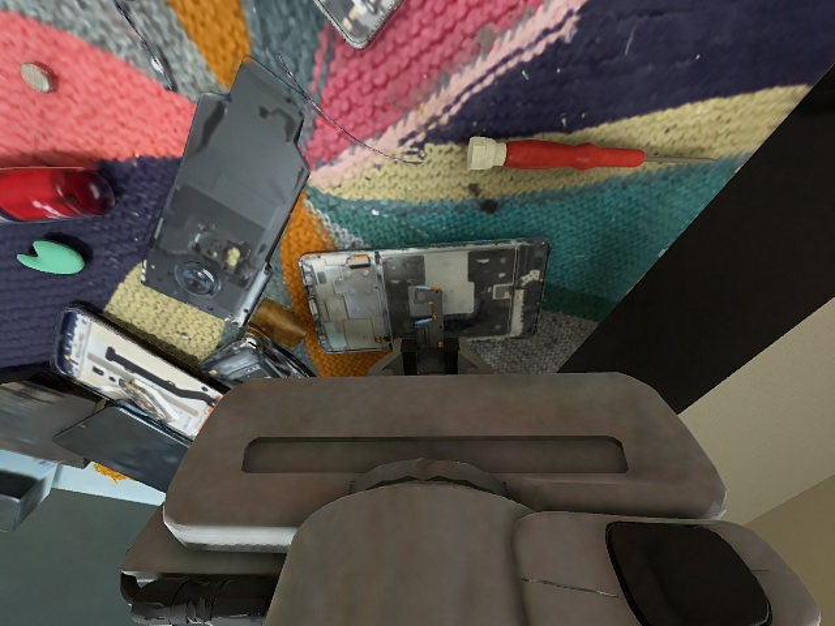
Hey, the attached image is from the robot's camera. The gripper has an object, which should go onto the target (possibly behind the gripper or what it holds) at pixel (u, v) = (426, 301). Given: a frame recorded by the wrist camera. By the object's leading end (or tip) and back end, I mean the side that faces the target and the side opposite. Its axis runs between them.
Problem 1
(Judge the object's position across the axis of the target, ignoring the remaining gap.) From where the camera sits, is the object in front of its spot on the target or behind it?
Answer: behind
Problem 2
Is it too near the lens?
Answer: No
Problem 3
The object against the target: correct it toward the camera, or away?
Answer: toward the camera
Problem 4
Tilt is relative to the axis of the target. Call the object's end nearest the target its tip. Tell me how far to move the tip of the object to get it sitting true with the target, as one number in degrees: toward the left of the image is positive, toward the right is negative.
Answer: 3°
